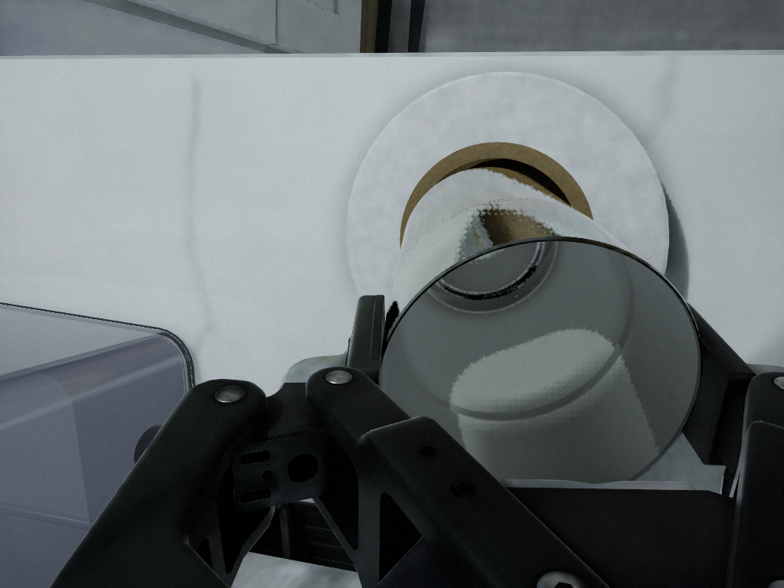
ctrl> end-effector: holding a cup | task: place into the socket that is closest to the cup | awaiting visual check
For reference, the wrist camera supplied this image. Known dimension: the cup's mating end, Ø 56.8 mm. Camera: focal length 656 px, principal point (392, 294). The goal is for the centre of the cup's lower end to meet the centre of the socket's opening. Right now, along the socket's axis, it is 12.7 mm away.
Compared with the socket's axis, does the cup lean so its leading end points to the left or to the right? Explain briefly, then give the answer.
Leading end at (481, 240)
50 mm back along its center line: (502, 296)
If it were straight, that would be at (435, 258)
The difference has a component of 63.7 px to the right
At about 3.5 px/mm, that's 63.7 / 3.5 = 18.2 mm
Its back end leans asin(18.2 / 50) = 21° that way, so its leading end points to the left
=> Left
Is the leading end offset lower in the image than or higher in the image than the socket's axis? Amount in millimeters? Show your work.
Leading end at (481, 240), socket at (492, 242)
Gap along the axis ≈ 12.7 mm
Pushed straight in, it lands at (489, 236)
Its miss has a component of 5.8 px toward the top of the picture
Scale that way ≈ 2.73 px/mm
Offset = 5.8 / 2.73 = 2.1 mm
=> Higher, 2.1 mm
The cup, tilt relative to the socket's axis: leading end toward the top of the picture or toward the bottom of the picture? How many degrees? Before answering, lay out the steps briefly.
Leading end at (481, 240)
50 mm back along its center line: (502, 296)
If it were straight, that would be at (435, 258)
The difference has a component of 36.2 px toward the bottom of the picture
At about 3.55 px/mm, that's 36.2 / 3.55 = 10.2 mm
Its back end leans asin(10.2 / 50) = 12° that way, so its leading end points toward the top of the picture
=> Up, 12°
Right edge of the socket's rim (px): (578, 246)
